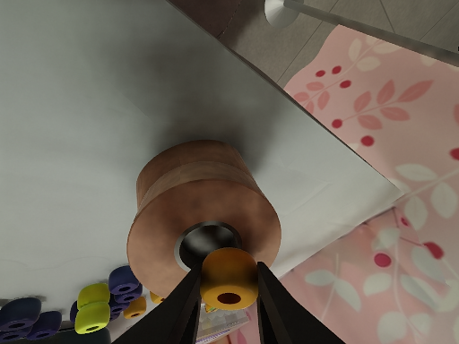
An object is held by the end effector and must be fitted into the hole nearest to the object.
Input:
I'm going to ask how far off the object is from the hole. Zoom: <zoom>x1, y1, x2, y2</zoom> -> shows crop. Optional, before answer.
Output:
<zoom>140, 194, 290, 344</zoom>
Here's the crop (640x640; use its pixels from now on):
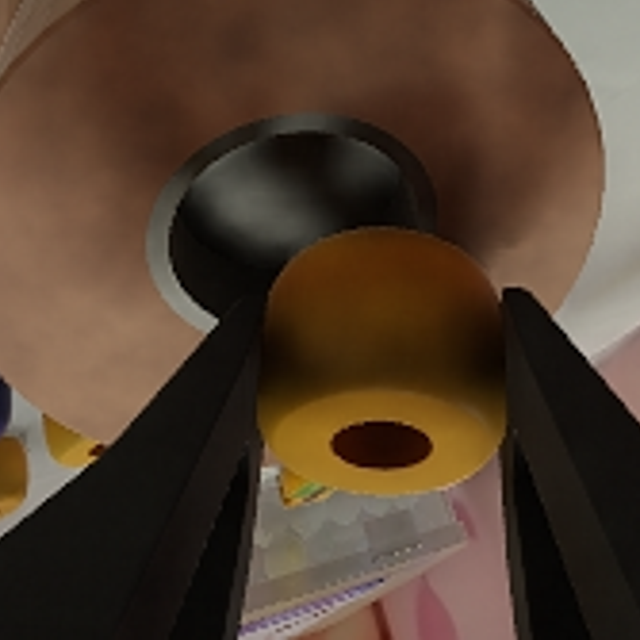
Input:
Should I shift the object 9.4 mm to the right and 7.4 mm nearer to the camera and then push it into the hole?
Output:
No. That move goes the wrong way. Tilt the object's rear end 13 deg to the right and 12 deg nearer to the camera, pivoting on its leading end. Shift the object 9.4 mm to the left and 7.4 mm nearer to the camera. Then guide it straight in.
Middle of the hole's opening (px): (296, 236)
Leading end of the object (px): (384, 285)
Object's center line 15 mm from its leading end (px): (382, 412)
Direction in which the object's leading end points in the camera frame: [0.02, -0.57, 0.82]
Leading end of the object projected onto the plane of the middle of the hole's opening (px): (379, 265)
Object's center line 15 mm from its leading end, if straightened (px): (410, 390)
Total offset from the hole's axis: 11.9 mm
